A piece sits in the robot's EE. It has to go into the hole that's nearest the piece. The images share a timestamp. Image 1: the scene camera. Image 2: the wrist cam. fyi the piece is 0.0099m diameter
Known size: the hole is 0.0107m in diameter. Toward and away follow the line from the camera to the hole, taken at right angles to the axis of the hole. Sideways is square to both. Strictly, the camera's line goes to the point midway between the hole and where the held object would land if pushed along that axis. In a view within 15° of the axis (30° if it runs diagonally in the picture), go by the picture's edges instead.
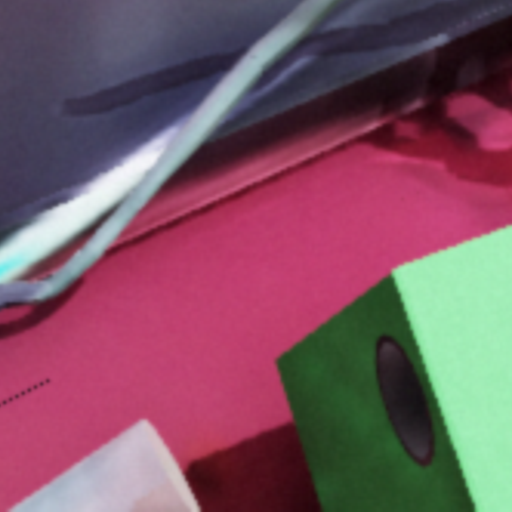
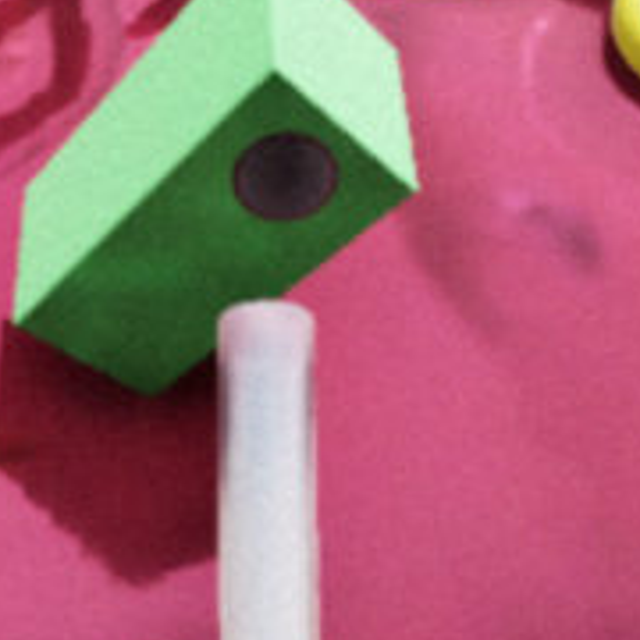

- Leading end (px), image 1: x=172, y=468
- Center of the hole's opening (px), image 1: x=403, y=400
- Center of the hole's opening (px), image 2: x=285, y=178
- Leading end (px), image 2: x=266, y=320
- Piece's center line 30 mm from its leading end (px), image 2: x=268, y=602
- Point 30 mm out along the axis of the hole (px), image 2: x=300, y=383
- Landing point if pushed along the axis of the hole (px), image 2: x=258, y=180
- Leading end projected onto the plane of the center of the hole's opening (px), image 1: x=389, y=380
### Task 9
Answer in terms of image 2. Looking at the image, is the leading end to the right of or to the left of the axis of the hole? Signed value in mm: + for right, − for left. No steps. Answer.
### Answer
-3.1
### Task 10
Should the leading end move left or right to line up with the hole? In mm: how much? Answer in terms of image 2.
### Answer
Right, 3.1 mm
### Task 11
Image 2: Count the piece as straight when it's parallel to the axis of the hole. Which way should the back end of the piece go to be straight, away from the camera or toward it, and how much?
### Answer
Toward the camera, 21 degrees.
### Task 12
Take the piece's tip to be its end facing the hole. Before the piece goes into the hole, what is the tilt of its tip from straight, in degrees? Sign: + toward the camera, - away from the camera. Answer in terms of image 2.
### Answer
+21°
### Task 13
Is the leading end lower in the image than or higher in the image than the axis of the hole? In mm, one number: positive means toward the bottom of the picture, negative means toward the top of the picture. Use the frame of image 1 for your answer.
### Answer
-2.1
